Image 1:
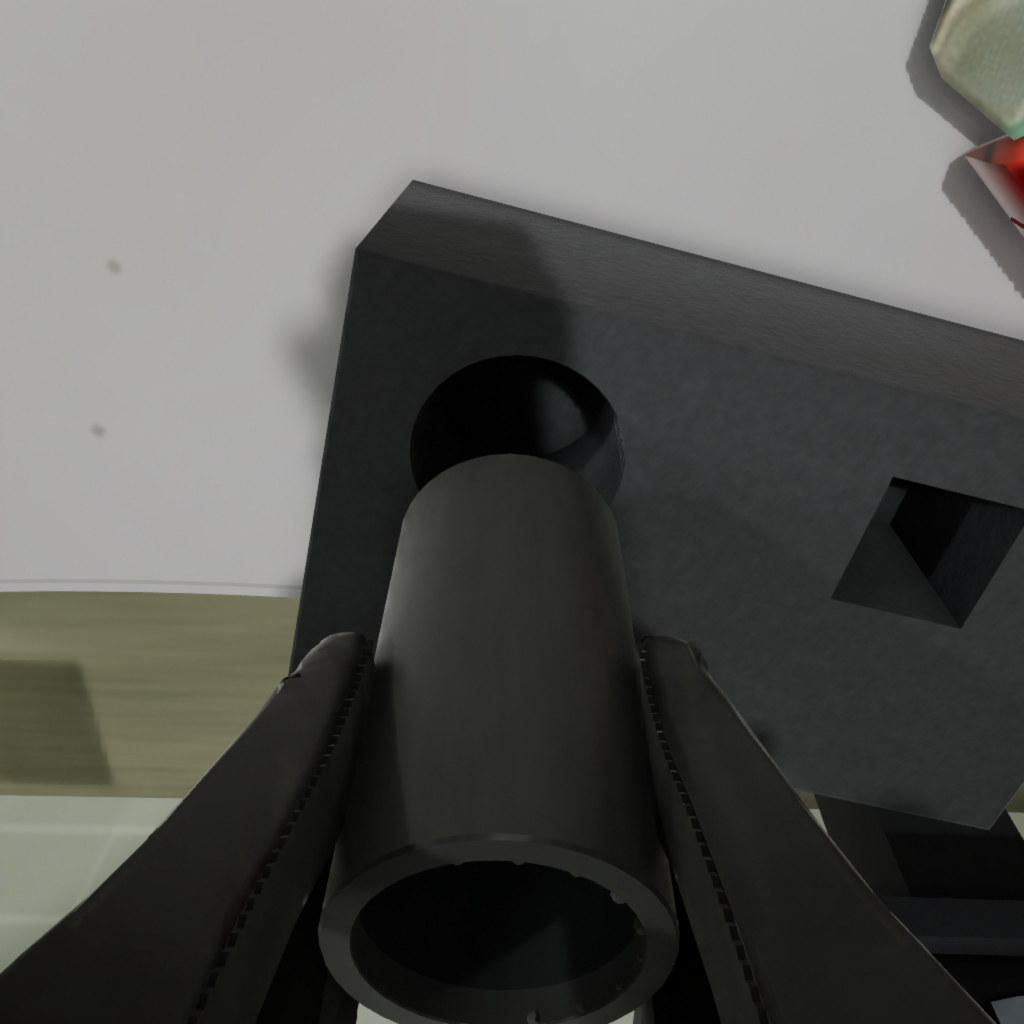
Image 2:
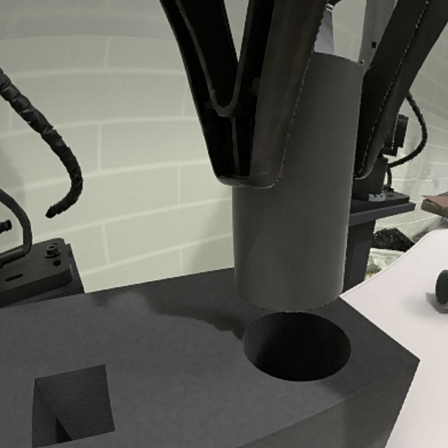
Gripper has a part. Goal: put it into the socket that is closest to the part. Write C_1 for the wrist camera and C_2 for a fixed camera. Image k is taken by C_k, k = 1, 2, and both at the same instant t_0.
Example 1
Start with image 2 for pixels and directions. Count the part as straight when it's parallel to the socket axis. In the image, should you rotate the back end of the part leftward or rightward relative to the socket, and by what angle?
Rightward, 4°
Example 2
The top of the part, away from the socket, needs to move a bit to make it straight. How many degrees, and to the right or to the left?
4° to the right
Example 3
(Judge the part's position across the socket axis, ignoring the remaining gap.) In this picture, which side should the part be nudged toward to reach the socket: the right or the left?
It should be nudged toward the right.
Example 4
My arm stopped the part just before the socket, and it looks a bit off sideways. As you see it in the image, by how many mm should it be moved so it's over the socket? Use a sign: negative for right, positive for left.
-3 mm
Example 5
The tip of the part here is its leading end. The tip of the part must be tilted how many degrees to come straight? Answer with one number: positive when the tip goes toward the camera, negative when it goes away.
-2°
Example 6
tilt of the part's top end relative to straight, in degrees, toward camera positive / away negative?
-2°
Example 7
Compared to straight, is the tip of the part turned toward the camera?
Yes
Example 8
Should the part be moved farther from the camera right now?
No
